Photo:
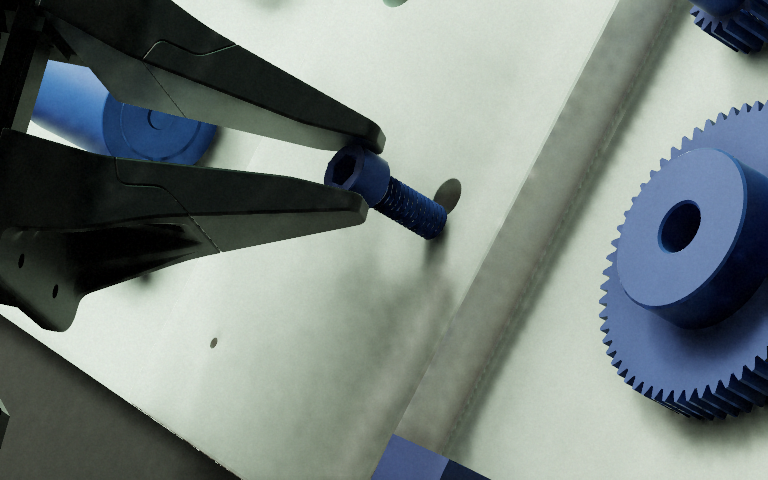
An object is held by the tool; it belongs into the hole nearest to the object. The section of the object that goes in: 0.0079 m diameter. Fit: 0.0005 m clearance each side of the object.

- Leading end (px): x=435, y=223
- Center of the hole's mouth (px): x=446, y=197
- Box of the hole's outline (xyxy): [432, 178, 460, 216]
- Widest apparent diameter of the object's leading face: 37 px
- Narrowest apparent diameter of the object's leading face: 23 px
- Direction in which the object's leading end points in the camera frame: [0.70, 0.40, 0.60]
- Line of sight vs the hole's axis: 56 degrees
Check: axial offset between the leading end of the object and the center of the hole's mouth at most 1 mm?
Yes
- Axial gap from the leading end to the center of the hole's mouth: 0.9 mm
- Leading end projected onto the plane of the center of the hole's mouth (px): x=438, y=225
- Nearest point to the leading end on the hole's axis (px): x=443, y=195
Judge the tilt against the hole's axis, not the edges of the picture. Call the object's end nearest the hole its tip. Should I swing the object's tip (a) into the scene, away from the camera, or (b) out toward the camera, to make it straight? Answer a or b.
b
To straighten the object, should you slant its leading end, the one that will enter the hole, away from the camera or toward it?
toward
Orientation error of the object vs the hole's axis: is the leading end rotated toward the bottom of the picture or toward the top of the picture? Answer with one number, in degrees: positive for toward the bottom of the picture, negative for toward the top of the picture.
1
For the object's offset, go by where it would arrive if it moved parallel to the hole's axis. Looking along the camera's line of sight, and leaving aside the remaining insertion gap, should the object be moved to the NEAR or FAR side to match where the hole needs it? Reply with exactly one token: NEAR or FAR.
FAR
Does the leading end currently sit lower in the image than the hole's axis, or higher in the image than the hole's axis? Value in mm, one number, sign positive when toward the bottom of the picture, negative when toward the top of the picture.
6.0
